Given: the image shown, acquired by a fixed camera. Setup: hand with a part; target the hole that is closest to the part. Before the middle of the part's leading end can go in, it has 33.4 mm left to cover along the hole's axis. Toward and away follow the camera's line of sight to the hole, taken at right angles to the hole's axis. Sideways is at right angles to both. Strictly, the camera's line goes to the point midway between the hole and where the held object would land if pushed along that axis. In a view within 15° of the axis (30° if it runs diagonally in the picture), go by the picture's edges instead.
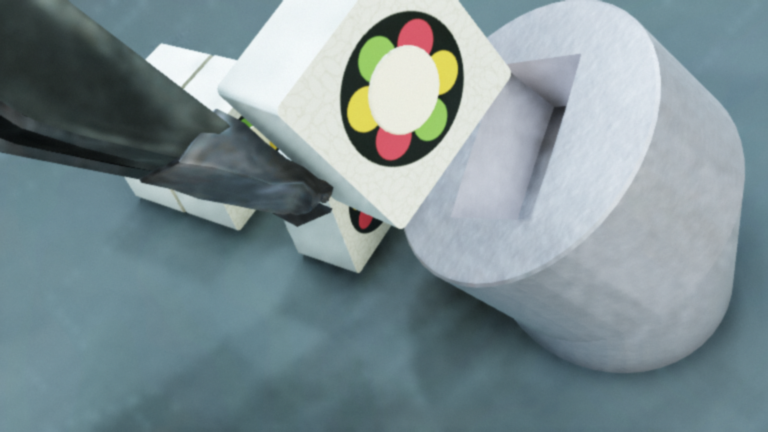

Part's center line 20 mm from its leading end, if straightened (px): [351, 91]

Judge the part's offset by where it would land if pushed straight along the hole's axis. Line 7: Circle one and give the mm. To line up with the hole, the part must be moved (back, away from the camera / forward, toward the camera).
Back, away from the camera, 17.0 mm

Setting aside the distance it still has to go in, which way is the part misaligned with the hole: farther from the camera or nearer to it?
Nearer
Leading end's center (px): [423, 139]

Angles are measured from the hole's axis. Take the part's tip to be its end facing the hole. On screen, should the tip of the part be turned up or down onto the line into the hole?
up

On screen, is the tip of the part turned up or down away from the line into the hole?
down
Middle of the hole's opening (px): [514, 137]
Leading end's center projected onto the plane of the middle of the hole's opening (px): [524, 208]

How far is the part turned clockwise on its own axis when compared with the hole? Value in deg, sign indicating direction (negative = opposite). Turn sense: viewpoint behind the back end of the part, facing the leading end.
13.0

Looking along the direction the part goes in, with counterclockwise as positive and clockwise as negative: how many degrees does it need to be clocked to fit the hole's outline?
13.0°

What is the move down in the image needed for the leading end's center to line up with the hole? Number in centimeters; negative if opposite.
-1.18

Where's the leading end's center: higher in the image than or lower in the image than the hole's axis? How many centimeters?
1.18 cm lower
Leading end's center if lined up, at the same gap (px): [418, 65]

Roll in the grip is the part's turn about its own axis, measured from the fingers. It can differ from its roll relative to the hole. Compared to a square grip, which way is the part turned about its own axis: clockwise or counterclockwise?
Clockwise
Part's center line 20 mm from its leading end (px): [365, 76]

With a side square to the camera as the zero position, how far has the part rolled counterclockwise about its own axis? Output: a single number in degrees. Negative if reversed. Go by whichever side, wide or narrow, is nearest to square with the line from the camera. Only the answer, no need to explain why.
19.0
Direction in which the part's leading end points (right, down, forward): [0.57, 0.53, 0.63]
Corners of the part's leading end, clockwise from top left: [442, 58], [513, 73], [401, 232], [338, 203]
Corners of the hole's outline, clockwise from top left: [500, 64], [583, 53], [531, 220], [449, 217]
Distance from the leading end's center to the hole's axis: 2.07 cm
